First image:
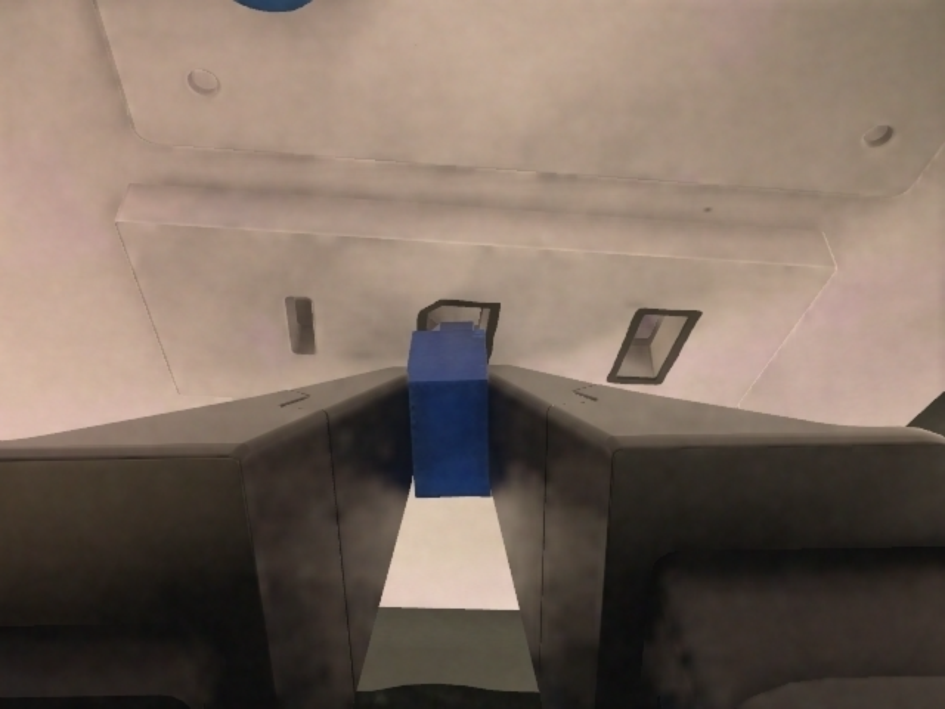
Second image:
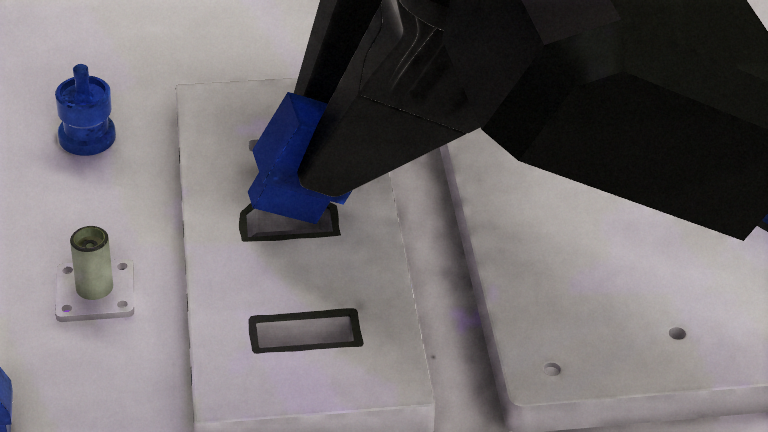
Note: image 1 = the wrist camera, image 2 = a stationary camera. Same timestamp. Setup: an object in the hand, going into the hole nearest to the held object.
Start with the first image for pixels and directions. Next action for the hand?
Tilt the object's rear end 28° farther from the camera, pivoting on its leading end. Twist it 8° clockwise, as seen from its rear end. Move the object 1.7 mm closer to the camera. Then push it straight in.
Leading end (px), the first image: (453, 363)
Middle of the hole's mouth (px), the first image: (454, 340)
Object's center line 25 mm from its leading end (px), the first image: (449, 436)
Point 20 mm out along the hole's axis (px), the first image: (454, 434)
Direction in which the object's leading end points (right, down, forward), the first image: [0.00, -0.44, 0.90]
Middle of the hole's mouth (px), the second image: (288, 218)
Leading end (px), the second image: (281, 205)
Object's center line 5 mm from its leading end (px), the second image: (290, 189)
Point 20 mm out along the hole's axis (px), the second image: (287, 152)
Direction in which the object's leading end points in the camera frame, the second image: [-0.48, 0.73, 0.49]
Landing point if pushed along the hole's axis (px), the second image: (281, 218)
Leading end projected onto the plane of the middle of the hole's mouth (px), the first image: (453, 345)
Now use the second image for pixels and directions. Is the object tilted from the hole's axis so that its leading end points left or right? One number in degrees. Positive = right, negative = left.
-28
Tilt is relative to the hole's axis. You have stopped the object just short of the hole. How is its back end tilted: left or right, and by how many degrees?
Right, 28°
